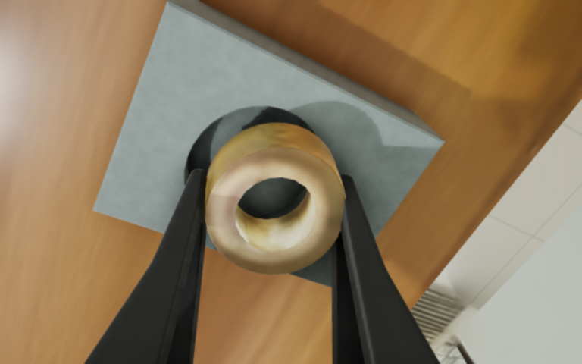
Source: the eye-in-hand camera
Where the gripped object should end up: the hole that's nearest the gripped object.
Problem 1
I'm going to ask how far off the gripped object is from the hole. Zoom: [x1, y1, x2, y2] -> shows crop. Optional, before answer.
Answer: [100, 10, 370, 280]
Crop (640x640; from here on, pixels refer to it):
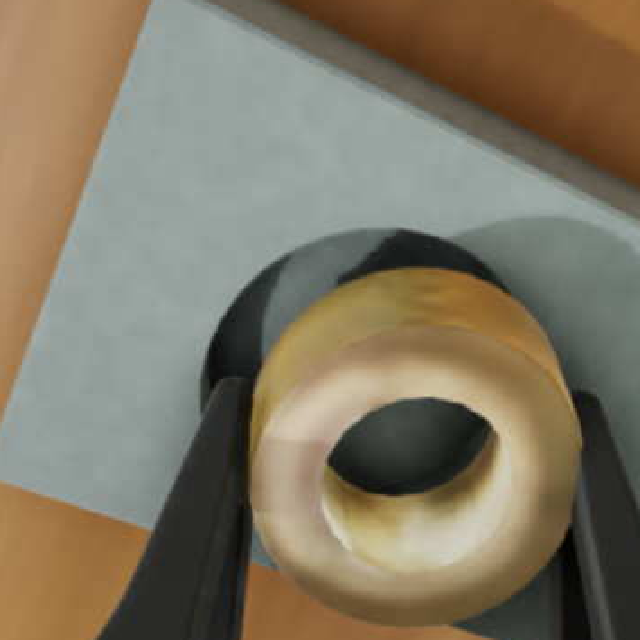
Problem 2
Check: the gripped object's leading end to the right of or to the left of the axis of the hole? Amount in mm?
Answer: 4.9 mm right
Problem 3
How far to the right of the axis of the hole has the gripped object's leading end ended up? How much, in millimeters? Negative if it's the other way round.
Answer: 4.9
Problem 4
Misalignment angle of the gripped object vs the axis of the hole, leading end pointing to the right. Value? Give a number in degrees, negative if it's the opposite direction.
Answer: 4
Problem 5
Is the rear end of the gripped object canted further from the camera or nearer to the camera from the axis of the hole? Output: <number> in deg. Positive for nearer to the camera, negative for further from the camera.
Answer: 0
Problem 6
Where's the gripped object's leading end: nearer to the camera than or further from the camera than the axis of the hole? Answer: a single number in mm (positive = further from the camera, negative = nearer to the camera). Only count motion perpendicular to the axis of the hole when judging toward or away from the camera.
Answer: 3.3
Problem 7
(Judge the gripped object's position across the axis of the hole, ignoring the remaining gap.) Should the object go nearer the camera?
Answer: Yes
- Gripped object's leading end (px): (404, 419)
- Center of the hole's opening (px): (365, 391)
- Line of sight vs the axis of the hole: 28°
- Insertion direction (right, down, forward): [-0.12, -0.48, 0.87]
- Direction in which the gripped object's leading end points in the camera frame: [-0.04, -0.49, 0.87]
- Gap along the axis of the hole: 3.4 mm
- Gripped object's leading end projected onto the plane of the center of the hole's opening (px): (402, 407)
